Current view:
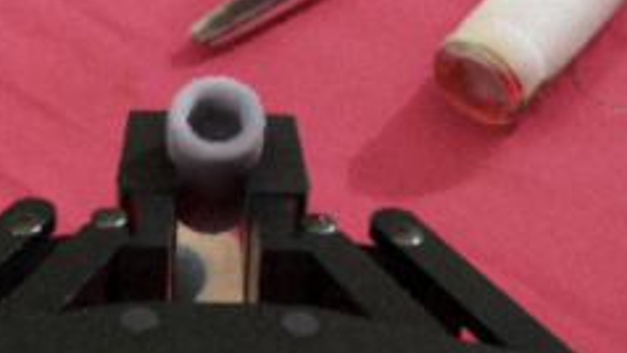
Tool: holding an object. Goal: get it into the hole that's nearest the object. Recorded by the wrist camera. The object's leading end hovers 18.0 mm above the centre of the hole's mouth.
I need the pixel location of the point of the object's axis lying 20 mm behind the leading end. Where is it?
(215, 133)
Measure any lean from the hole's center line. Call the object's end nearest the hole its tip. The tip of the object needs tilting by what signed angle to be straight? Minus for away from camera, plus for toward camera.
+20.0°
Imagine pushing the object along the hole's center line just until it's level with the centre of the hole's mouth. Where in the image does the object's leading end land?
(225, 275)
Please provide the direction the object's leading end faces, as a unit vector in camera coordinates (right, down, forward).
[-0.02, 0.53, 0.85]
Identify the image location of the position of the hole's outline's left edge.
(120, 287)
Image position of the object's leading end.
(210, 196)
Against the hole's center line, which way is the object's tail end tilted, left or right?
Right
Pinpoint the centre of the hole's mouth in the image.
(163, 278)
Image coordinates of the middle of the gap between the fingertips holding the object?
(210, 165)
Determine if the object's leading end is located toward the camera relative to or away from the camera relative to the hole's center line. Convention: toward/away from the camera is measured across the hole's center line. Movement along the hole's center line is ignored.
Toward
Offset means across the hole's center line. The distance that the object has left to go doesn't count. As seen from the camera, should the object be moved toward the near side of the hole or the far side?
far
